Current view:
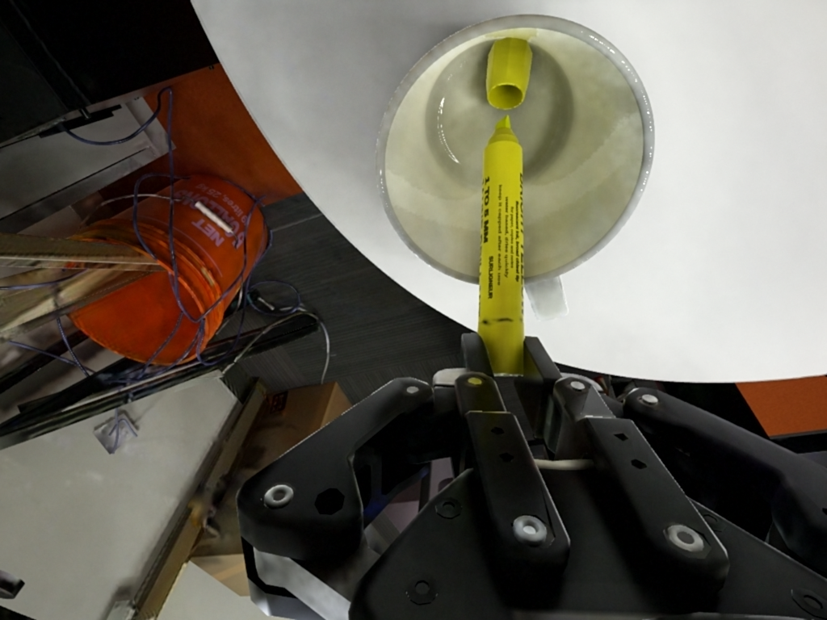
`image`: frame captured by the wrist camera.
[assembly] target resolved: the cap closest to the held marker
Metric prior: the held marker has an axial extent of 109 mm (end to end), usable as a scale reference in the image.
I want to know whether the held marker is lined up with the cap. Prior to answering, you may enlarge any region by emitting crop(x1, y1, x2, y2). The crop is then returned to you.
crop(450, 60, 580, 190)
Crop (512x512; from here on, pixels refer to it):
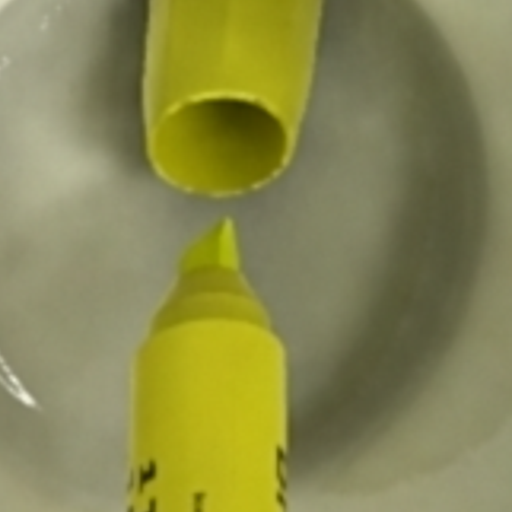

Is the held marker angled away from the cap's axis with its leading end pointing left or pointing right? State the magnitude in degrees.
left, 5.0°

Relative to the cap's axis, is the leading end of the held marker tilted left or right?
left

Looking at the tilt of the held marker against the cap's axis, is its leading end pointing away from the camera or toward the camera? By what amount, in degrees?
toward, 3.8°

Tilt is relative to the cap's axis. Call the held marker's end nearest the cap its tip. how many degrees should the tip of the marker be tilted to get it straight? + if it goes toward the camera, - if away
-3.8°

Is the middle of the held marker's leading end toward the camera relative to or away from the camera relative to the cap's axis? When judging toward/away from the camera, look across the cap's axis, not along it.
toward

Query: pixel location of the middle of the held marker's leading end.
[213, 225]

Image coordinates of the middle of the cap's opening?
[219, 146]

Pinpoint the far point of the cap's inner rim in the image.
[214, 193]

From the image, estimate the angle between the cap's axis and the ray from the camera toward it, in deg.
49.4°

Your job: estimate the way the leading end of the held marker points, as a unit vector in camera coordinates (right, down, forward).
[0.05, -0.98, 0.18]

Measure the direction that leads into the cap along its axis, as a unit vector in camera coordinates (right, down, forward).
[0.14, -0.96, 0.24]

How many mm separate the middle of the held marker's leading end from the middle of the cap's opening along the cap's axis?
12 mm

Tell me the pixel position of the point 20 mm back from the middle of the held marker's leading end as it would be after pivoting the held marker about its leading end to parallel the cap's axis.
[195, 387]

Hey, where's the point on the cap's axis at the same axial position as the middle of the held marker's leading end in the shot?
[209, 237]

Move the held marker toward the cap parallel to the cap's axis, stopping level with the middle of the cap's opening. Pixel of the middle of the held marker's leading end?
[223, 133]
